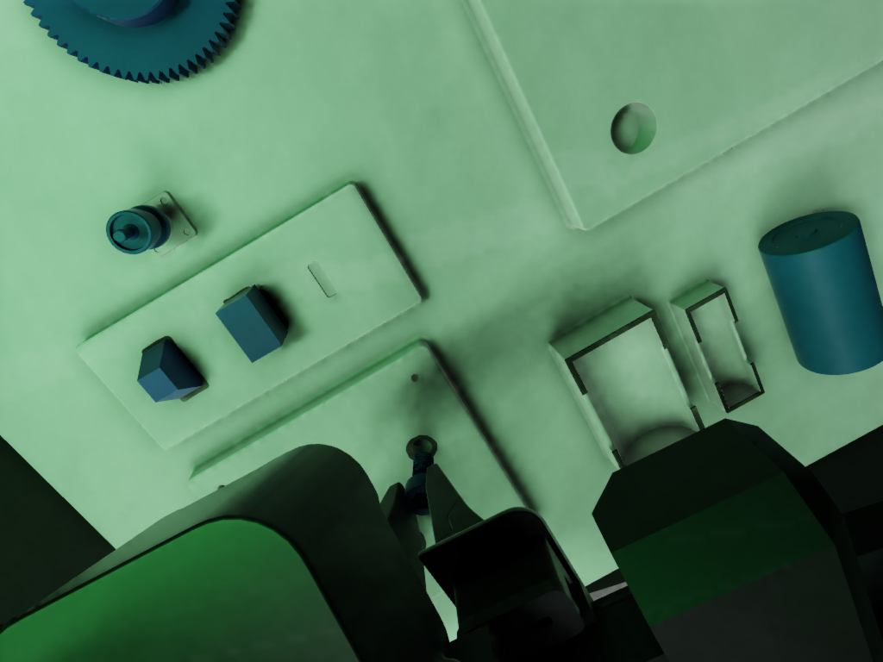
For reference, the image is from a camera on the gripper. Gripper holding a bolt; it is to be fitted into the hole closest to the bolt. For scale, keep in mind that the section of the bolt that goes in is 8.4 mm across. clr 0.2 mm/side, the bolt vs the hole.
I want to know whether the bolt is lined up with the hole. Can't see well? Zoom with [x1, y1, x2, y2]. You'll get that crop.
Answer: [370, 400, 470, 500]
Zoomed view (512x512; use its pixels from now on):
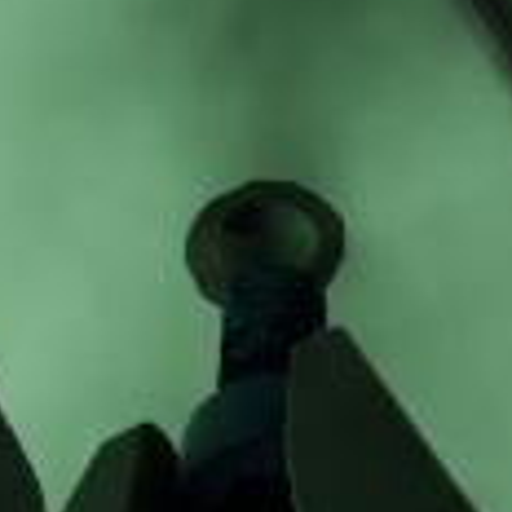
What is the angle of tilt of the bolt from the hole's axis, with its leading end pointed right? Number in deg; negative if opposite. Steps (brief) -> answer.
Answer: Leading end at (275, 305)
20 mm back along its center line: (271, 452)
If it were straight, that would be at (302, 452)
The difference has a component of 30.3 px left
At about 13.76 px/mm, that's 30.3 / 13.76 = 2.2 mm
Its tail end leans asin(2.2 / 20) = 6° that way, so its leading end points right
=> 6
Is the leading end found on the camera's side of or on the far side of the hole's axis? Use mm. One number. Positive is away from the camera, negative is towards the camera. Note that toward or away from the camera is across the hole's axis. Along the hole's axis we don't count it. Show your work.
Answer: Leading end at (275, 305), hole at (265, 249)
Gap along the axis ≈ 4.4 mm
Pushed straight in, it lands at (269, 276)
Its miss has a component of 27.2 px away from the camera
Scale that way ≈ 10.78 px/mm
Offset = 27.2 / 10.78 = 2.5 mm
=> 2.5
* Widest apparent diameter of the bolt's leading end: 105 px
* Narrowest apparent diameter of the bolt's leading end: 90 px
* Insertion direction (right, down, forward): [-0.13, -0.31, 0.94]
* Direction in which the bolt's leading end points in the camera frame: [-0.02, -0.31, 0.95]
